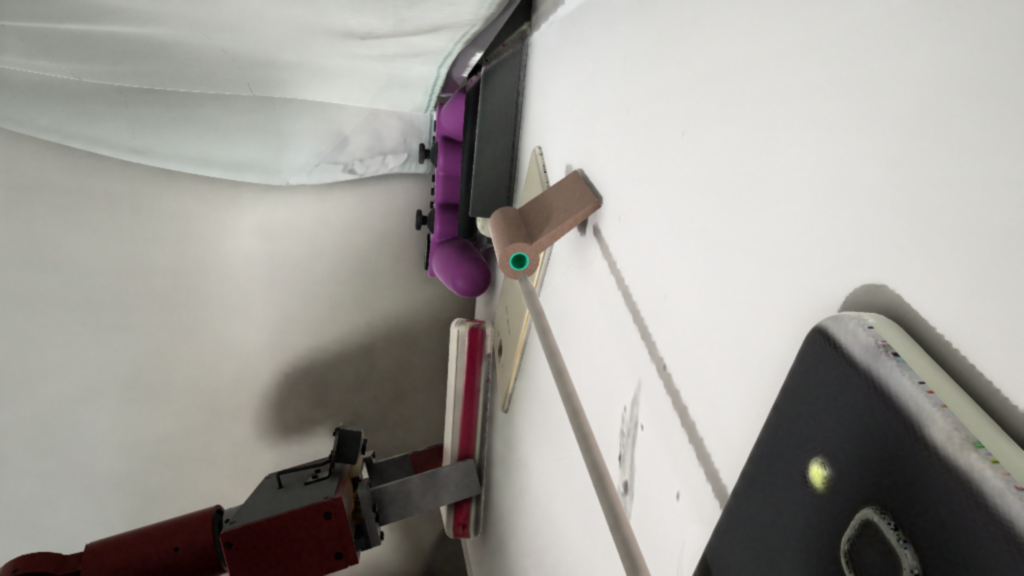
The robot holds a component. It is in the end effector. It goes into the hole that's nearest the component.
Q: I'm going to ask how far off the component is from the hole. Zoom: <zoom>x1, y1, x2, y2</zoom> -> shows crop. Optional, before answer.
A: <zoom>470, 220, 570, 320</zoom>
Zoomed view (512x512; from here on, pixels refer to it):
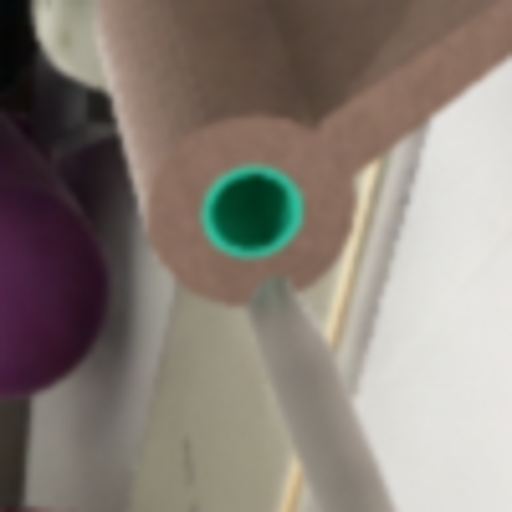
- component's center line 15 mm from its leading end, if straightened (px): [298, 377]
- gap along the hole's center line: 12 mm
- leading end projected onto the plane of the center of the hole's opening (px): [243, 207]
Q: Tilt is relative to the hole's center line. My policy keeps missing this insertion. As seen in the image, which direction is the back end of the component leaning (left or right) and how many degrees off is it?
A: Right, 2 degrees
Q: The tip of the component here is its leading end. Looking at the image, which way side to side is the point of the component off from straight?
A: Left
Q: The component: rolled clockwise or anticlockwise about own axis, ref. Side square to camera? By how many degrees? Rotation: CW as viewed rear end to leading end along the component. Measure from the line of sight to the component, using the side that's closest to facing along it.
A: 17° anticlockwise
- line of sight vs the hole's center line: 26°
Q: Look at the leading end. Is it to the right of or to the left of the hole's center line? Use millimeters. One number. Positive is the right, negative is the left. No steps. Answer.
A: 0
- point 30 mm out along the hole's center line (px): [313, 400]
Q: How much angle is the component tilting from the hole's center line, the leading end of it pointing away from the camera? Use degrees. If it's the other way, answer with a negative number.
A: -4
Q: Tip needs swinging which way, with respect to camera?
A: Away from the camera.
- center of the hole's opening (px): [252, 212]
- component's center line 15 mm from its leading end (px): [309, 389]
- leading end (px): [267, 280]
